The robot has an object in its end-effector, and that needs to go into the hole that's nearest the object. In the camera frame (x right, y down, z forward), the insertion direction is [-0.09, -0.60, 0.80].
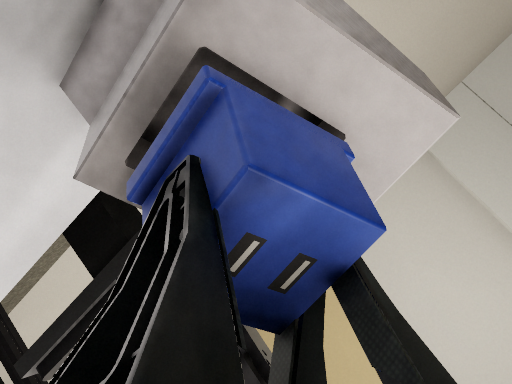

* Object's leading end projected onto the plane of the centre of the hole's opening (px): (237, 147)
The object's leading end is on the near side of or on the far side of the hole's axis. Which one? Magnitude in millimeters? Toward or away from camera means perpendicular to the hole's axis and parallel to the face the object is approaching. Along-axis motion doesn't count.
1 mm to the near side
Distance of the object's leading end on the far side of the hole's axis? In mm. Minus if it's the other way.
-1
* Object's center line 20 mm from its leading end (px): (250, 203)
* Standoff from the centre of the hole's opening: 9 mm
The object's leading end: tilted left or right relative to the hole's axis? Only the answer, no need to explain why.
Left
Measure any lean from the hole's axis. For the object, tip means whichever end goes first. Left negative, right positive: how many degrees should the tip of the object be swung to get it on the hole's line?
5°
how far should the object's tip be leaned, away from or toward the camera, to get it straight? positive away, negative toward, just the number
+3°
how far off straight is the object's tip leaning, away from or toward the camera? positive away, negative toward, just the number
-3°
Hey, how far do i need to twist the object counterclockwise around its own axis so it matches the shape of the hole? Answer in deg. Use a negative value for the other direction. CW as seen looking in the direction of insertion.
0
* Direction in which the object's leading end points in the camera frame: [-0.18, -0.62, 0.76]
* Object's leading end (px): (238, 162)
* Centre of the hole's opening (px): (235, 150)
